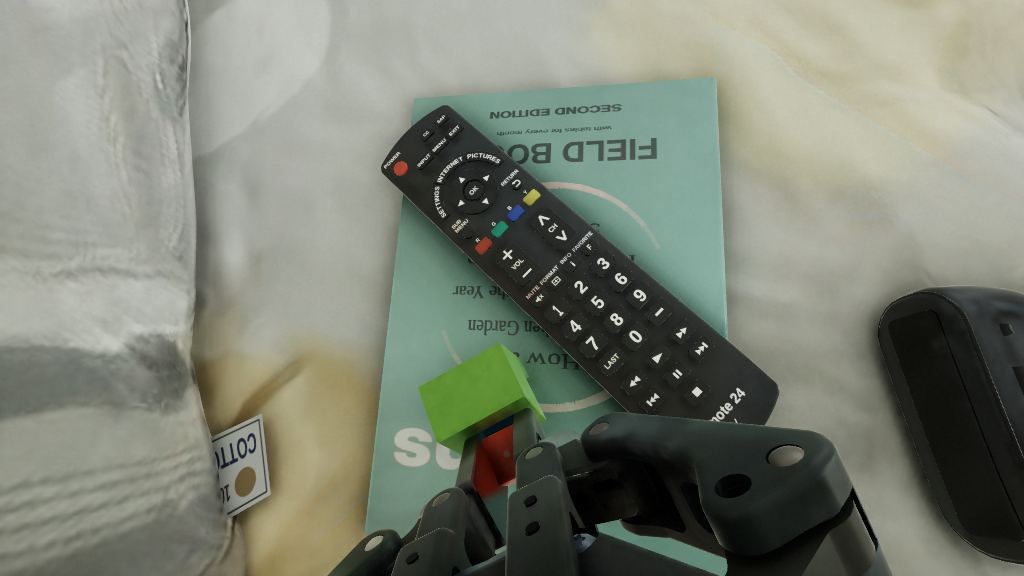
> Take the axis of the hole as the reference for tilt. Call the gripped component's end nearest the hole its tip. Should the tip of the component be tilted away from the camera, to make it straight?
Yes

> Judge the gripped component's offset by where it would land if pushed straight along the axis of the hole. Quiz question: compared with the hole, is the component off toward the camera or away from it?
Toward it

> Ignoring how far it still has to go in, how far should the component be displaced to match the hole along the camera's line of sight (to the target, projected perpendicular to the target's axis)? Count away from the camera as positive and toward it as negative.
+8 mm

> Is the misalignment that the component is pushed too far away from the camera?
No
